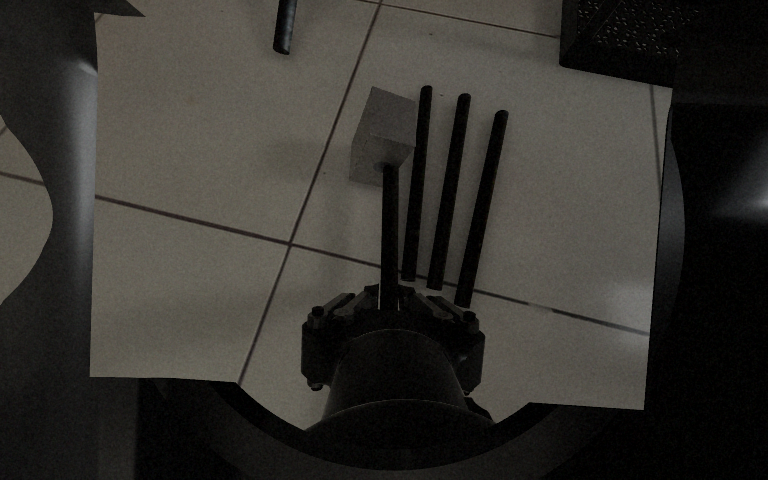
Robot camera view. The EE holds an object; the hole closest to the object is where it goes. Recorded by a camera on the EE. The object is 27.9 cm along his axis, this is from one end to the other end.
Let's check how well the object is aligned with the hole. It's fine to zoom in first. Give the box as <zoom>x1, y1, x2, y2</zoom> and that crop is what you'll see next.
<zoom>330, 130, 430, 230</zoom>
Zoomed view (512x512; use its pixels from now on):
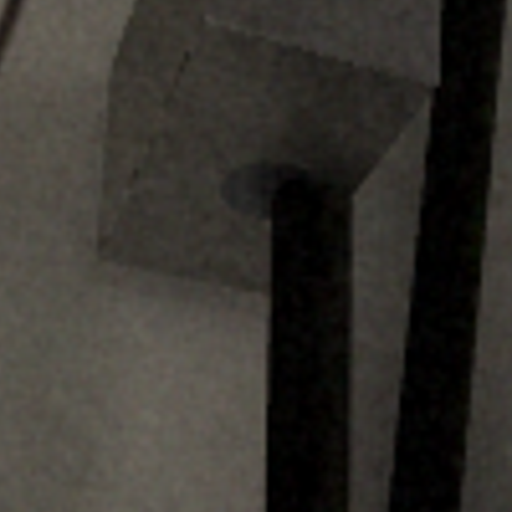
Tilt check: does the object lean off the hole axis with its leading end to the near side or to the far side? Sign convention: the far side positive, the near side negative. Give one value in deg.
-1
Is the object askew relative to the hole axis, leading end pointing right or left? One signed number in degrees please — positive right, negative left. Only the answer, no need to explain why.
0
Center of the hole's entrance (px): (271, 190)
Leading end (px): (312, 199)
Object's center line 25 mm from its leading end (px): (311, 301)
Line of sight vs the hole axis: 57 deg
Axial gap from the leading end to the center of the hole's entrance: 2.1 mm
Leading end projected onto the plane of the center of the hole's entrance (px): (313, 191)
